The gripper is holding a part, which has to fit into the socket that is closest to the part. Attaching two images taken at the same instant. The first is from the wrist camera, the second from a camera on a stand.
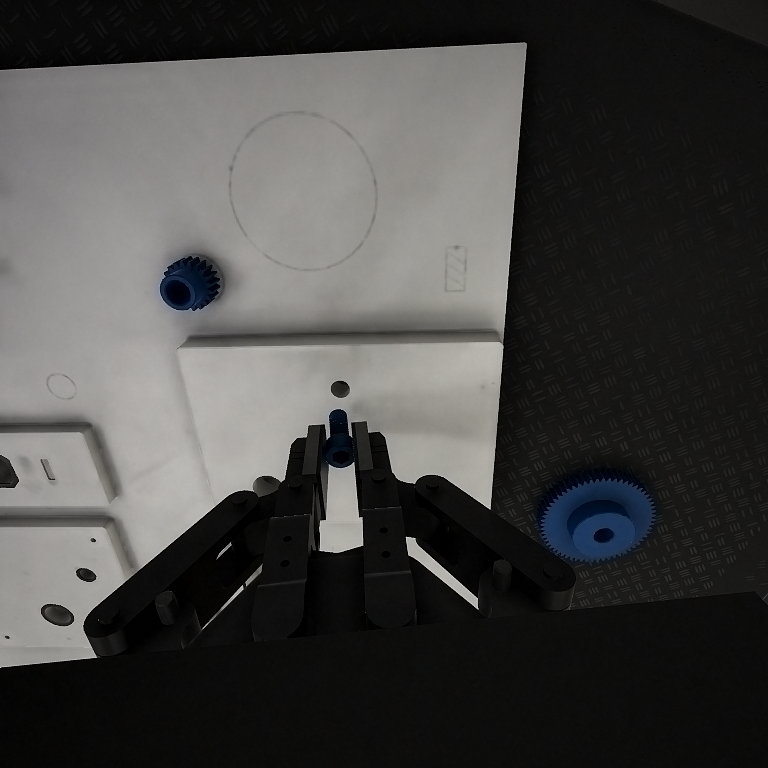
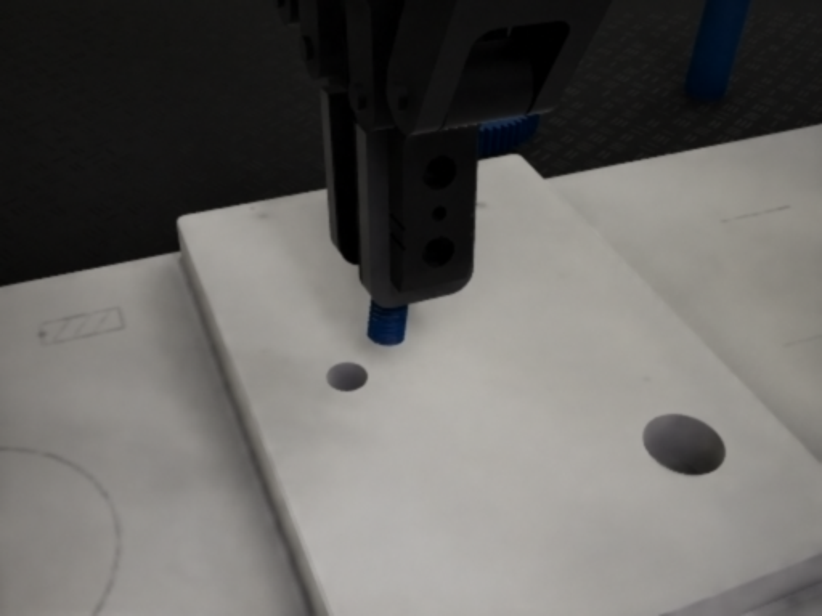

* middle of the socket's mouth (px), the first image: x=340, y=389
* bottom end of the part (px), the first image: x=337, y=415
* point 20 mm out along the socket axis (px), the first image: x=334, y=410
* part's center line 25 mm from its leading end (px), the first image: x=340, y=451
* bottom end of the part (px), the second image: x=385, y=336
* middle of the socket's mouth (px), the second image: x=346, y=376
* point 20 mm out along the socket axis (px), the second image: x=346, y=306
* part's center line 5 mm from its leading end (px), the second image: x=387, y=316
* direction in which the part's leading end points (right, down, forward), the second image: [-0.09, 0.88, 0.47]
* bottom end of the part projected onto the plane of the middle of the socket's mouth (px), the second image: x=384, y=368
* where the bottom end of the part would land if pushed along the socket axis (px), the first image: x=340, y=405

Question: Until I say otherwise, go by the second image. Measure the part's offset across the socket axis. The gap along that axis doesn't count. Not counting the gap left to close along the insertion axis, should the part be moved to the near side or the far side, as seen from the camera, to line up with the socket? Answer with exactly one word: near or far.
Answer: near

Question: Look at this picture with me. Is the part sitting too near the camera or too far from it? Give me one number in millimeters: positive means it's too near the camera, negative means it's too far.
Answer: -2.6 mm

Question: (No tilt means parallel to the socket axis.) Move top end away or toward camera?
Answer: toward

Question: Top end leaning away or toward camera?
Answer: away

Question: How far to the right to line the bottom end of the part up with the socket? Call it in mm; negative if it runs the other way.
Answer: -8.4

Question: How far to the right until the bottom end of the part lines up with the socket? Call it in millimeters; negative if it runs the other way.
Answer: -8.4

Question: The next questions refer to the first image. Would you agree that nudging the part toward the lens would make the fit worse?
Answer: No

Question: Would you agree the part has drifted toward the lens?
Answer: No
